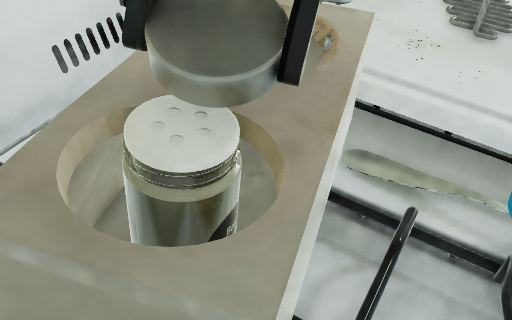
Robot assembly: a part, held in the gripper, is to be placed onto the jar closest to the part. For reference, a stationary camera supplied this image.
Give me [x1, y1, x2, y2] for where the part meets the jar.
[90, 0, 360, 270]
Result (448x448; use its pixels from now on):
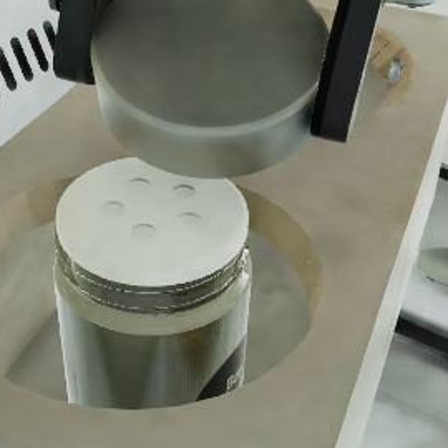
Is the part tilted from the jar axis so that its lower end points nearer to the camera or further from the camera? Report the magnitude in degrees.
Further, 16 degrees
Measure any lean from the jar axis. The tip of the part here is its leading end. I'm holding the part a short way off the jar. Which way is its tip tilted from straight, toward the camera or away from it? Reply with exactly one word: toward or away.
away
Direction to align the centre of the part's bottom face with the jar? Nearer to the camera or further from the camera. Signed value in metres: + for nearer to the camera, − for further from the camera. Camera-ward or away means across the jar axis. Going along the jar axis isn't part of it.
0.0081
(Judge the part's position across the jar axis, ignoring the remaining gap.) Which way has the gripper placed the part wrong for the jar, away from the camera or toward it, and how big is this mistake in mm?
Away from the camera, 8.1 mm.
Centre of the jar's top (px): [153, 206]
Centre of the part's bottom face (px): [214, 91]
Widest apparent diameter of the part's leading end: 226 px
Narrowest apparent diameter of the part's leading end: 165 px
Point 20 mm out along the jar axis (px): [152, 123]
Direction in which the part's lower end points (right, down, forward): [-0.03, 0.54, 0.84]
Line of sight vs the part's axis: 44 degrees
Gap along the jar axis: 0.0226 m
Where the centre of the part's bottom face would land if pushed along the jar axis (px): [210, 184]
